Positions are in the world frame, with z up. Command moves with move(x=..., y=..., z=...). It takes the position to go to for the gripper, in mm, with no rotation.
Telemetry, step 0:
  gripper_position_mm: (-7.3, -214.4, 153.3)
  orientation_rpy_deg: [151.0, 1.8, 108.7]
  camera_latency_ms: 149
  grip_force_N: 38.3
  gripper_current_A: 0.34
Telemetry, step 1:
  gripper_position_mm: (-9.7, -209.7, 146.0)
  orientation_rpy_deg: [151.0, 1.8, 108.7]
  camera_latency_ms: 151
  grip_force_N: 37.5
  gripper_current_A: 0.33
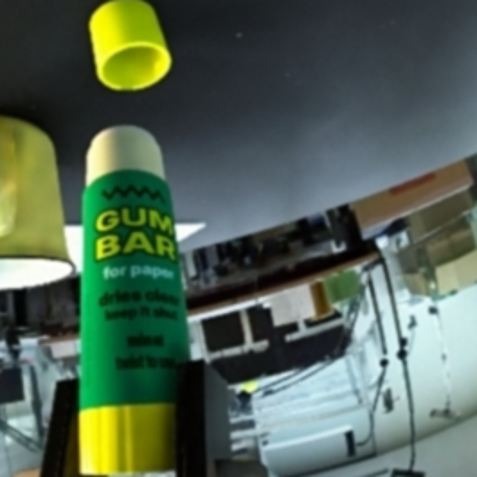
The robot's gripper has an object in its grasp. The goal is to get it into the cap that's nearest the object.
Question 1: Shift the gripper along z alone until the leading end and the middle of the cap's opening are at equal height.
move(x=-9.7, y=-209.7, z=110.8)
